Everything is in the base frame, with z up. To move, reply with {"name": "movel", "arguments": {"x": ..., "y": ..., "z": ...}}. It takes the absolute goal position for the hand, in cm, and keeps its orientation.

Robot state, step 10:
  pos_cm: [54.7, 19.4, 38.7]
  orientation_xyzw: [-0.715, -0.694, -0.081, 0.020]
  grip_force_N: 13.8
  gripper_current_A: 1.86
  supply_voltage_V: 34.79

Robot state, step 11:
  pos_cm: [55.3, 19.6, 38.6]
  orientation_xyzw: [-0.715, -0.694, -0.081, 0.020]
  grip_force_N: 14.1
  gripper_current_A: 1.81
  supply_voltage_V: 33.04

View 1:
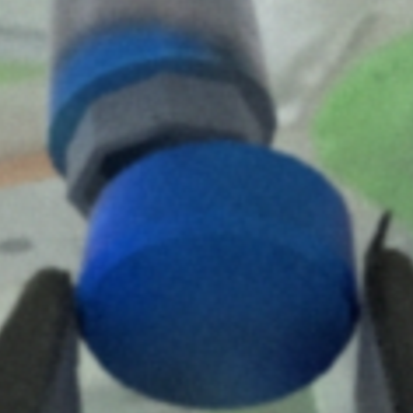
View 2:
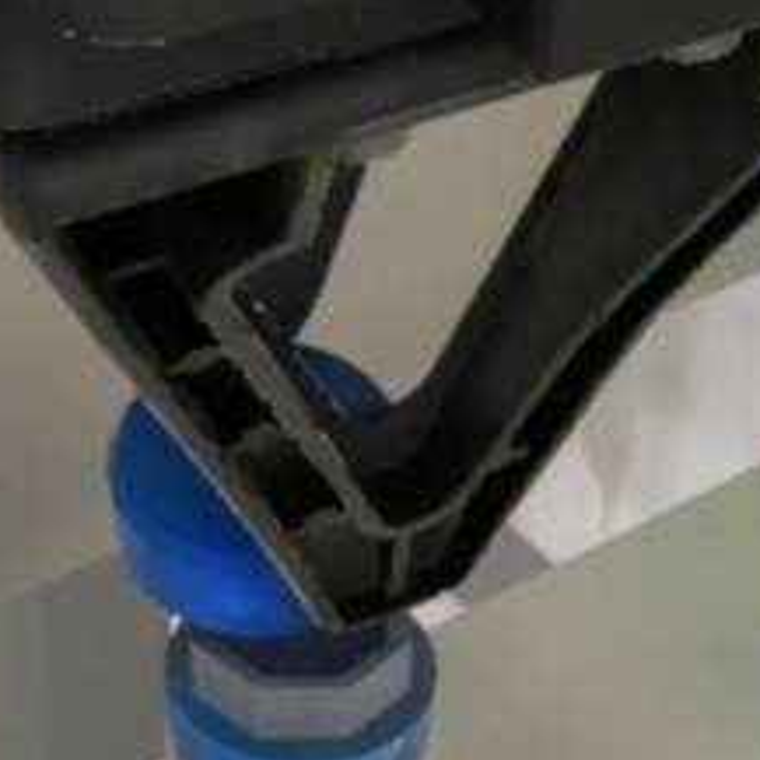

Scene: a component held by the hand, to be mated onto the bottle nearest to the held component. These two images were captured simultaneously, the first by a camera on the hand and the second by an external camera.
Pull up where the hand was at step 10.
[54.7, 19.4, 38.7]
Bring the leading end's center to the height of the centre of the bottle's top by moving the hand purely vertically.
{"name": "movel", "arguments": {"x": 55.3, "y": 19.6, "z": 37.8}}
